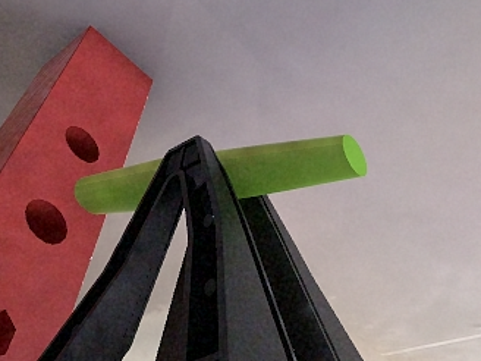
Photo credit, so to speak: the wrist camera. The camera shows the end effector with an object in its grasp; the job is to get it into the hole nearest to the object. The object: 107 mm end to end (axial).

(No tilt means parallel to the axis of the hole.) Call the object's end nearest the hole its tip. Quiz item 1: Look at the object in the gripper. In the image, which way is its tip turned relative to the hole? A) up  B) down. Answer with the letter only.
A
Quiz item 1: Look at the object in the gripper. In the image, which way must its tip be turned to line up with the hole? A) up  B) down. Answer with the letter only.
B
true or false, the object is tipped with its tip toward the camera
false
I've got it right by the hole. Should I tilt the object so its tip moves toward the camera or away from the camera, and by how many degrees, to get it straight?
Tip toward the camera, 10°
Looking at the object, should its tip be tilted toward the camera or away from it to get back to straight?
toward
